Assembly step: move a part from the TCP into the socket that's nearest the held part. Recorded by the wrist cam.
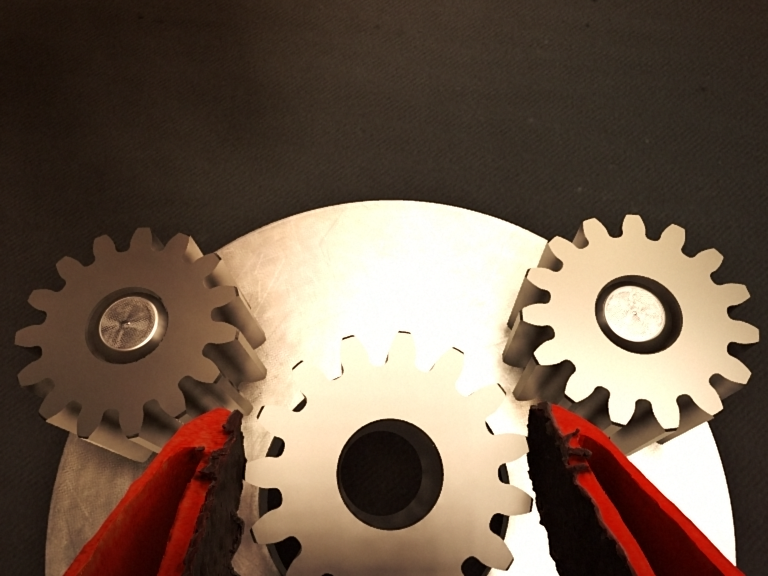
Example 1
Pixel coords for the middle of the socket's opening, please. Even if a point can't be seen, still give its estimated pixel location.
(383, 488)
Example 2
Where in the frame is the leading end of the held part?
(381, 472)
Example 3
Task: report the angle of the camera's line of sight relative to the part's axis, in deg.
3°
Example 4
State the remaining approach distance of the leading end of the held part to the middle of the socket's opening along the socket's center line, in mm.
Unclear from nearly end-on: about 11 to 26 mm. A look from the side would settle it.
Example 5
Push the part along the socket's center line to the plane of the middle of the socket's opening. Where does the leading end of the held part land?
(384, 482)
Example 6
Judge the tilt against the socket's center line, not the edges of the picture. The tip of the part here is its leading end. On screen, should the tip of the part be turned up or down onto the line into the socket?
down
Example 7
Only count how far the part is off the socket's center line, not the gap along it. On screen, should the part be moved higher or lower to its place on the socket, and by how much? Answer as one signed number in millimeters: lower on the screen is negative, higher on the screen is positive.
-1.1 mm
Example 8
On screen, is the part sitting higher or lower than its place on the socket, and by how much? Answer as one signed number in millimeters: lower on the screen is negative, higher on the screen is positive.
+1.1 mm
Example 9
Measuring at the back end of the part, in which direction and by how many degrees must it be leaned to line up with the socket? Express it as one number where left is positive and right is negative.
+5°
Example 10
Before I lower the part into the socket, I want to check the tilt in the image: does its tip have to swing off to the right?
Yes
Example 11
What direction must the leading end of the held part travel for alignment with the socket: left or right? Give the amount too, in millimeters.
Left, 0.2 mm
